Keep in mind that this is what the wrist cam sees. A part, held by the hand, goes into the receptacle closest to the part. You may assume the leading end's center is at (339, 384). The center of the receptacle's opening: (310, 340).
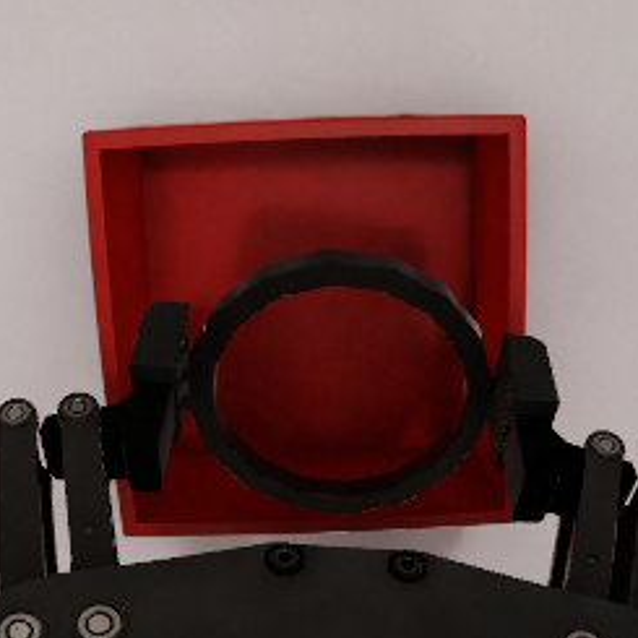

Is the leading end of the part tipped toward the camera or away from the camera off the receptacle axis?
toward
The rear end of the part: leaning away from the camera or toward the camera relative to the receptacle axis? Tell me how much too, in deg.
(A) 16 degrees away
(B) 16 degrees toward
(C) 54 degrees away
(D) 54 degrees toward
A
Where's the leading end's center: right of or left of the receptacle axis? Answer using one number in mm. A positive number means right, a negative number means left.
5.8
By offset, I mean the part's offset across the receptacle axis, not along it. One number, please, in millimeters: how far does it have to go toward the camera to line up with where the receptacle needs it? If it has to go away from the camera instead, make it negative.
+3.3 mm
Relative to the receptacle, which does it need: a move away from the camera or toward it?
toward
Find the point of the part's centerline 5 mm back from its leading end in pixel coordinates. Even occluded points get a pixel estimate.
(339, 399)
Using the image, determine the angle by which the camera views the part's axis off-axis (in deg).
34 degrees
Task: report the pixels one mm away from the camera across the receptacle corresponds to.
4.6
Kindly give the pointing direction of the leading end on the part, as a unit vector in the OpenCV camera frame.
[-0.01, -0.50, 0.87]
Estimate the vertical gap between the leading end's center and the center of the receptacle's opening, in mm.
19.7 mm
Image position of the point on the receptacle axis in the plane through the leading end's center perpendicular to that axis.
(309, 367)
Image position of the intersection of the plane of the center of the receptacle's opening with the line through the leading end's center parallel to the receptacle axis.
(338, 355)
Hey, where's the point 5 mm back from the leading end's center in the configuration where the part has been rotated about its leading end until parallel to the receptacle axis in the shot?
(340, 392)
